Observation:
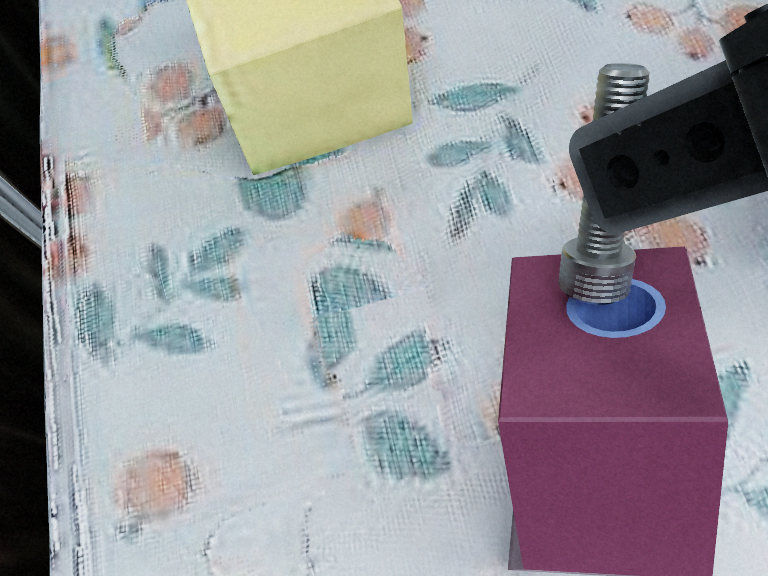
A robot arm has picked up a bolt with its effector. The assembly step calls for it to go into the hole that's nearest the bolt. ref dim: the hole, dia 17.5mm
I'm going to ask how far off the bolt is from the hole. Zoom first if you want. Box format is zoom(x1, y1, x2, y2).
zoom(368, 10, 768, 410)
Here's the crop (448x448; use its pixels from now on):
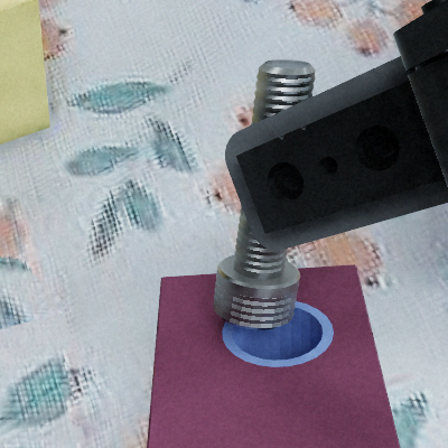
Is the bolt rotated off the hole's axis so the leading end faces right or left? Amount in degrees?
left, 9 deg
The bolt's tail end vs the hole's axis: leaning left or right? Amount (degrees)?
right, 9 deg
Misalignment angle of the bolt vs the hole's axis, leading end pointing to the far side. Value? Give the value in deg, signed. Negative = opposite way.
-10
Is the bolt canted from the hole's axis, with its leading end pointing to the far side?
no
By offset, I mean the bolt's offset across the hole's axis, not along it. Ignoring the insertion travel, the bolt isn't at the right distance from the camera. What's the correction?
Bring it closer to the camera.
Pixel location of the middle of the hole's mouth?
(276, 331)
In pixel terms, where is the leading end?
(252, 313)
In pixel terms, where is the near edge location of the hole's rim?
(278, 360)
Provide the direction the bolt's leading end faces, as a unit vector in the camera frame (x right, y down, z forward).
[0.02, 0.88, 0.48]
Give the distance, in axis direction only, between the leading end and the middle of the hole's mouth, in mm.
3 mm
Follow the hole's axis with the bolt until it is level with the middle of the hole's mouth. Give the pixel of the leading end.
(253, 326)
